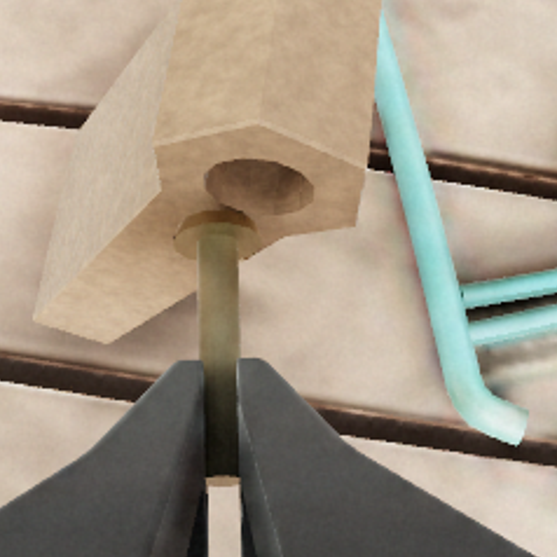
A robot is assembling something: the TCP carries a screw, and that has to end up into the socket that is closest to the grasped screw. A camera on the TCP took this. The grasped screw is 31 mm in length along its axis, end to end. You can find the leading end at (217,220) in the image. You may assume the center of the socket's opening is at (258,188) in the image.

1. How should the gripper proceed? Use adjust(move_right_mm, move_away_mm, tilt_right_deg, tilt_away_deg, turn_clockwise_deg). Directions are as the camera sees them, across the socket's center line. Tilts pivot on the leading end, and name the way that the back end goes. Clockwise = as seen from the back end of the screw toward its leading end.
adjust(4.1, -8.1, -9, 1, 0)
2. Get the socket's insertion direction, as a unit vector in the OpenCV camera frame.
[0.14, -0.93, 0.34]
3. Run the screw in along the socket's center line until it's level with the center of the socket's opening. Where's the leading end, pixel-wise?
(217,215)
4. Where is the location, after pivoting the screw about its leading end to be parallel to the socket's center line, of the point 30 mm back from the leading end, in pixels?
(176,470)
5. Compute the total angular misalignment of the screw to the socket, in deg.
9.4 degrees
